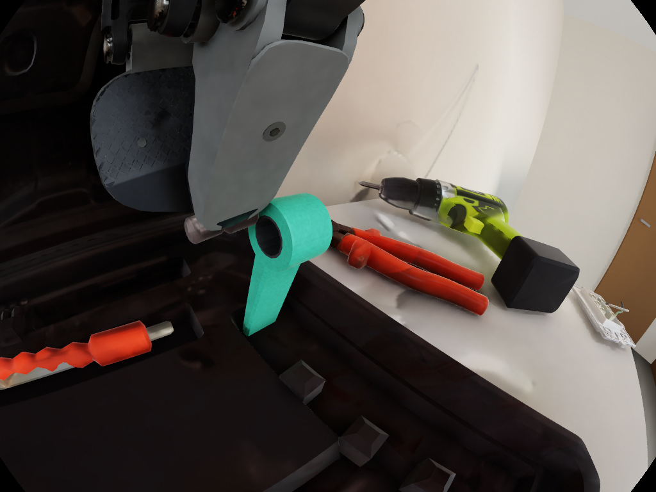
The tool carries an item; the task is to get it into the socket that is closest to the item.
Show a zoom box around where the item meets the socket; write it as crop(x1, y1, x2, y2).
crop(160, 120, 300, 260)
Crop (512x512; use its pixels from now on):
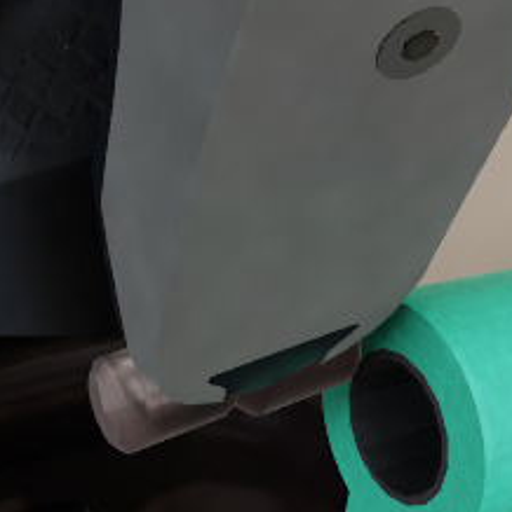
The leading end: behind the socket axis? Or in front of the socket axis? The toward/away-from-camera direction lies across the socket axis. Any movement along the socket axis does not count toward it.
Behind
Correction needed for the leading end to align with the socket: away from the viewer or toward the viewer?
Toward
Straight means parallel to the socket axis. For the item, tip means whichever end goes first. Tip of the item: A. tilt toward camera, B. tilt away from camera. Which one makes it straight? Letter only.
B
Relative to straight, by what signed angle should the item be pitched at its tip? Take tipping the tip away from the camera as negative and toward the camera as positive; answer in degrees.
-3°
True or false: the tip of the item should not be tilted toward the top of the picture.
True
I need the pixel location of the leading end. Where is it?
[336, 327]
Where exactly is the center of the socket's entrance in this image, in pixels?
[395, 428]
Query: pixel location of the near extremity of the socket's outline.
[438, 421]
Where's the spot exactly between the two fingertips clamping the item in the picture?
[238, 397]
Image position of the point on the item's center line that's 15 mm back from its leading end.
[168, 385]
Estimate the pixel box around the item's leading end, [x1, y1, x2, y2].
[305, 273, 369, 379]
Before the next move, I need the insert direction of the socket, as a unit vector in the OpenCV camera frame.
[0.65, -0.27, 0.72]
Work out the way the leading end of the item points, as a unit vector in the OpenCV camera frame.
[0.66, -0.35, 0.67]
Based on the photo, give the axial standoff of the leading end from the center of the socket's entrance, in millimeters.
0.8
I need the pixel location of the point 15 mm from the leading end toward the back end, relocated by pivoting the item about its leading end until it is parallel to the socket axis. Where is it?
[166, 367]
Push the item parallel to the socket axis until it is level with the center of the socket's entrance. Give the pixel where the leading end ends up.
[345, 325]
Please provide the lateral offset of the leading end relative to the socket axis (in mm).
9.5
